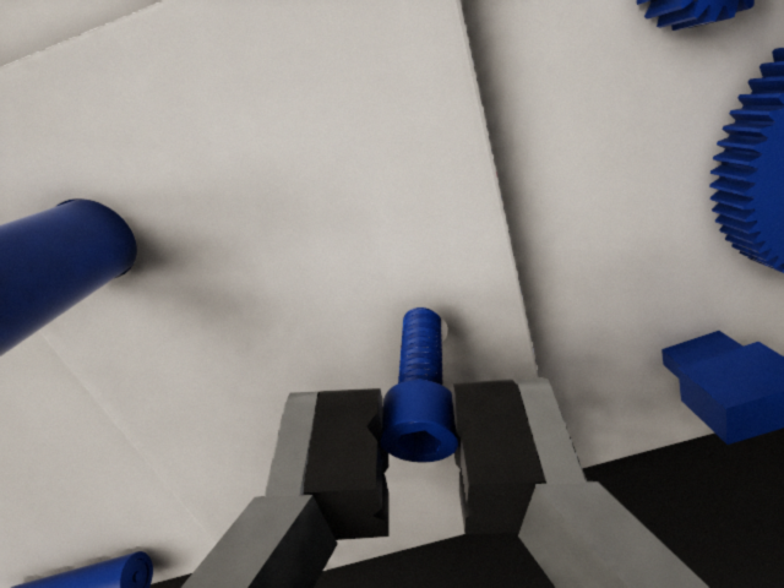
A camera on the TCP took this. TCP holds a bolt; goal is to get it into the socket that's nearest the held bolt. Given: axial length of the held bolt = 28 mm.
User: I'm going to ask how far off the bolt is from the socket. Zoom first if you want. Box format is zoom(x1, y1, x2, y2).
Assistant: zoom(370, 210, 640, 480)
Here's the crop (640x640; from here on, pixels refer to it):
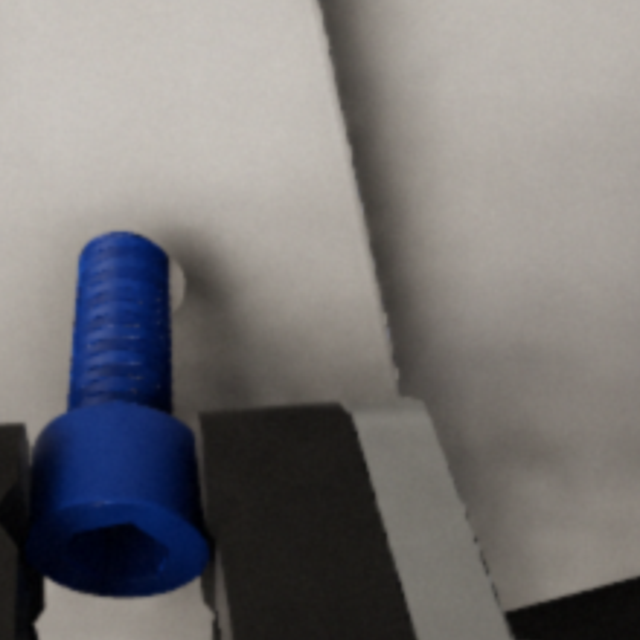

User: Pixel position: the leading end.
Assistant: (123, 262)

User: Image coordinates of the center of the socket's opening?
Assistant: (138, 288)

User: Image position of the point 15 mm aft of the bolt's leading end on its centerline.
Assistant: (120, 396)

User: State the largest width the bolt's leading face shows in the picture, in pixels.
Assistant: 91 px

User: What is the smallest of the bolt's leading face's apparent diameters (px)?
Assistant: 65 px

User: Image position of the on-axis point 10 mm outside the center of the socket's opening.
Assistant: (153, 345)

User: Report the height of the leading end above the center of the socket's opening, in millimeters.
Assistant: 7 mm

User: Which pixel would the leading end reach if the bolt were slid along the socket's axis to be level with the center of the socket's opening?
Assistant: (115, 228)

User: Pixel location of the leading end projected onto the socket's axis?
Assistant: (148, 325)

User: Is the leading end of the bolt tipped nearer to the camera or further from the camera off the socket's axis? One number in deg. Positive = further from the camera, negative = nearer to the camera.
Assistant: -13

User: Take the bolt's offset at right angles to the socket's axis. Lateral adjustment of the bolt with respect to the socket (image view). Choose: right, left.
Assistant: Right

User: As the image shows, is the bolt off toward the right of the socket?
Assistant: No

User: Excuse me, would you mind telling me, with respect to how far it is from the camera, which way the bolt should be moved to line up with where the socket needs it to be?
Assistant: Farther from the camera

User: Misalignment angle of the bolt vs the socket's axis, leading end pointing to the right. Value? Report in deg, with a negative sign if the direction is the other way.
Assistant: +11

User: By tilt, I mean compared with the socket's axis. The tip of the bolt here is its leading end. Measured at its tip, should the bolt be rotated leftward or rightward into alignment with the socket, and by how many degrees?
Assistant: Leftward, 11°
